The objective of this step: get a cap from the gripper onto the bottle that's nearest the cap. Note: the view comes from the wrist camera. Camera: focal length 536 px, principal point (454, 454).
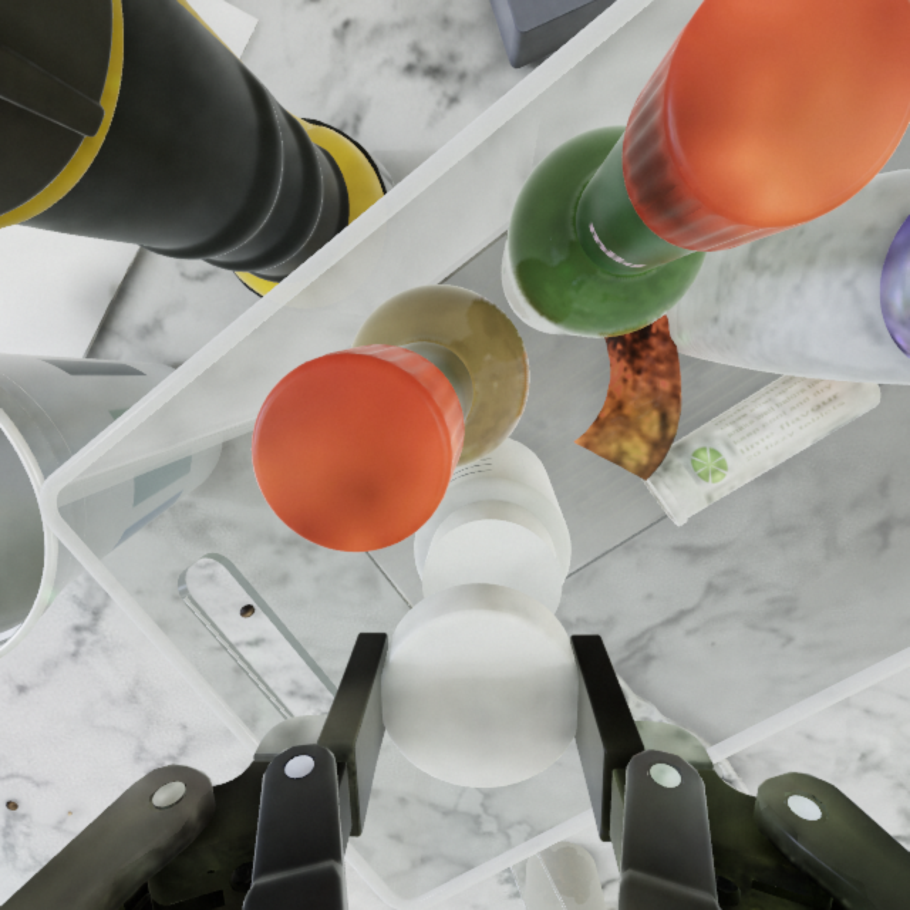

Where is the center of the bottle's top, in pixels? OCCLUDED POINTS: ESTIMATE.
(491, 585)

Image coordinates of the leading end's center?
(479, 667)

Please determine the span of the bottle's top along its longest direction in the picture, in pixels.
141

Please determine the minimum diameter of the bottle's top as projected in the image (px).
127

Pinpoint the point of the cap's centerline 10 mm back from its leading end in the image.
(480, 693)

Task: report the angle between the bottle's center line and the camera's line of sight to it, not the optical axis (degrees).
27

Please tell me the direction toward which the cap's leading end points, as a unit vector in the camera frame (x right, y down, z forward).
[0.04, -0.22, 0.97]

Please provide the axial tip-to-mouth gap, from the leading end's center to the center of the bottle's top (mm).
24

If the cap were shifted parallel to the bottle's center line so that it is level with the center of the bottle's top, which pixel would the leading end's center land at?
(482, 616)

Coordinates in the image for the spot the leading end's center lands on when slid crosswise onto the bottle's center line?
(490, 631)

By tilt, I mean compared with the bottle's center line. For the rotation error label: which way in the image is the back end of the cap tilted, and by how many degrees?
Right, 2°

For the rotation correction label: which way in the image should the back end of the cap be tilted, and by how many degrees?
Left, 2°

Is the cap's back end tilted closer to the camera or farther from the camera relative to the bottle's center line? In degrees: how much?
0°

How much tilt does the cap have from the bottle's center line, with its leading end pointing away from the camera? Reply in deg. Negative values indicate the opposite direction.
0

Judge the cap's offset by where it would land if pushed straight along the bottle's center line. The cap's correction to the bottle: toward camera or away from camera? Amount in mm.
Toward camera, 10 mm.
